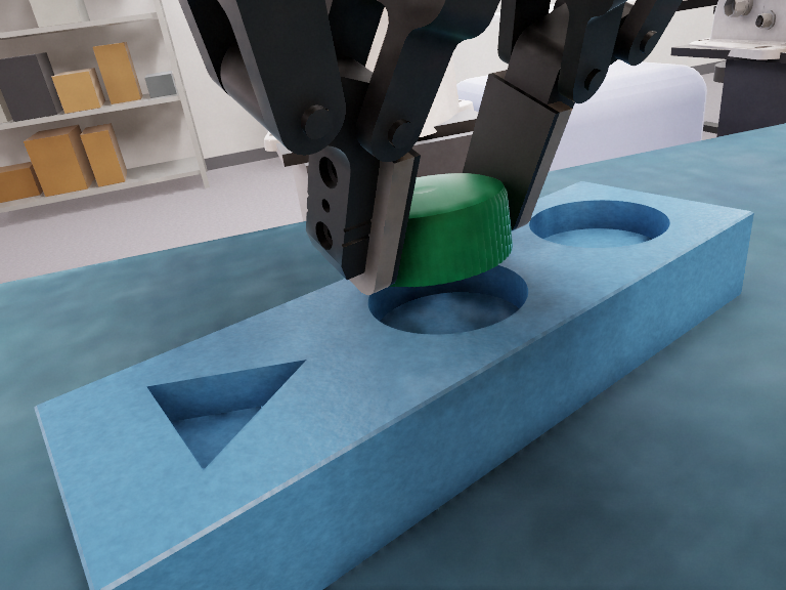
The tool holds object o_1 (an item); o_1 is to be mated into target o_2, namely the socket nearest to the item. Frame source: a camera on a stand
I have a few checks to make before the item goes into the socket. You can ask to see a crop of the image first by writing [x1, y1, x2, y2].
[260, 100, 630, 470]
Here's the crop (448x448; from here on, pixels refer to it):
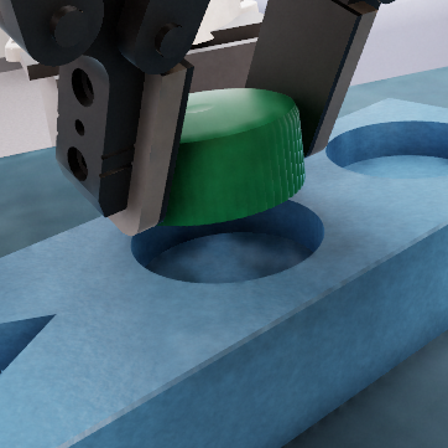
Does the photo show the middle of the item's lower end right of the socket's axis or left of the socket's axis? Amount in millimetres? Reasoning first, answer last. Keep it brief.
Bottom at [208, 187], socket at [225, 233]
Gap along the axis ≈ 10.0 mm
Pushed straight in, it lands at [213, 228]
Its miss has a component of 12.3 px left
Scale that way ≈ 4.48 px/mm
Offset = 12.3 / 4.48 = 2.7 mm
Answer: Left, 2.7 mm
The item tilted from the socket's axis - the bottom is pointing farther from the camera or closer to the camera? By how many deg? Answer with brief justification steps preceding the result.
Bottom at [208, 187]
10 mm back along its center line: [202, 144]
If it were straight, that would be at [204, 144]
The difference has a component of 1.0 px farther from the camera
At about 1.58 px/mm, that's 1.0 / 1.58 = 0.6 mm
Its rear end leans asin(0.6 / 10) = 3° that way, so its bottom points closer to the camera
Answer: Closer, 3°
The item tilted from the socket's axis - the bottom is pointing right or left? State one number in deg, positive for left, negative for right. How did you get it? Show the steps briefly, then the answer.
Bottom at [208, 187]
10 mm back along its center line: [202, 144]
If it were straight, that would be at [204, 144]
The difference has a component of 2.0 px left
At about 4.68 px/mm, that's 2.0 / 4.68 = 0.4 mm
Its rear end leans asin(0.4 / 10) = 2° that way, so its bottom points right
Answer: -2
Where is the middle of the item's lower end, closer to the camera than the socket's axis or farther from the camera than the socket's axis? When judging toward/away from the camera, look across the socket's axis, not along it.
Farther
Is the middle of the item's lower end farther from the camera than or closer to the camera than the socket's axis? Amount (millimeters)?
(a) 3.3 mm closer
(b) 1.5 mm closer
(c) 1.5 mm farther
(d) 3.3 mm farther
d
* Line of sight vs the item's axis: 70°
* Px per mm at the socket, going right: 4.5
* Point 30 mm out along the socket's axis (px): [213, 101]
